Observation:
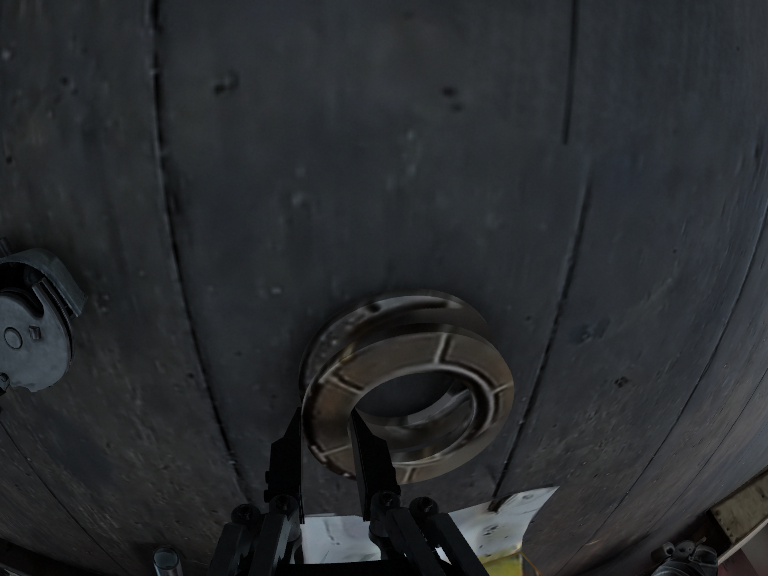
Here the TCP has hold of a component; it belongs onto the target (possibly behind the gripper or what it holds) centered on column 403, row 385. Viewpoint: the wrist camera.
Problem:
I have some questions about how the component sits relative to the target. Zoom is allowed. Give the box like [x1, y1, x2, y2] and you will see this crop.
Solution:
[200, 256, 520, 576]
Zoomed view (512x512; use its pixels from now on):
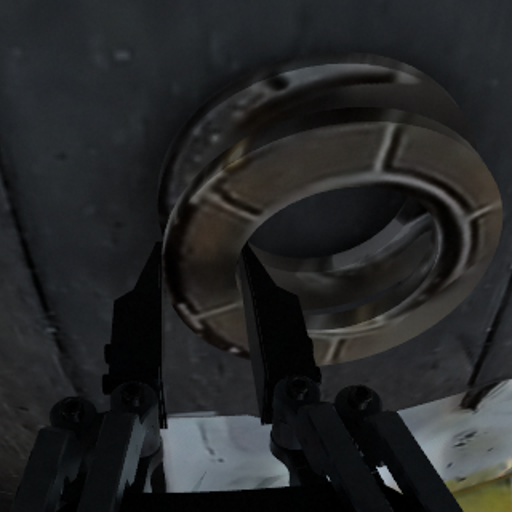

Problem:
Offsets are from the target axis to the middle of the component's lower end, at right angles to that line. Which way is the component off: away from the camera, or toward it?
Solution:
away

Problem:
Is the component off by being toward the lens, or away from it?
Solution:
Away from the lens, 6 mm.

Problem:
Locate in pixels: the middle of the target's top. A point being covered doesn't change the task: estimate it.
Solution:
[324, 206]

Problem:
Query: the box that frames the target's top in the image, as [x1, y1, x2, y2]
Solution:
[157, 63, 478, 311]

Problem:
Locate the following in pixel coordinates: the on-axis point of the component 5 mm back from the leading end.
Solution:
[338, 262]

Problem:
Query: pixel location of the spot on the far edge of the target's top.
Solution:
[353, 302]

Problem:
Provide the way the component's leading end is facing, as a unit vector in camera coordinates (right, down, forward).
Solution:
[-0.16, -0.46, 0.88]

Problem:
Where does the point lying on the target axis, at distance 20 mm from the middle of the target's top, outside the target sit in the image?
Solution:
[338, 252]

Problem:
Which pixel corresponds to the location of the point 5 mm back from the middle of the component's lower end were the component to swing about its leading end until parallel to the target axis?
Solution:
[338, 262]

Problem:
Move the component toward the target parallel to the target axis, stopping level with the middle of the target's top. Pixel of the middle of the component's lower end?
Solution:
[326, 219]
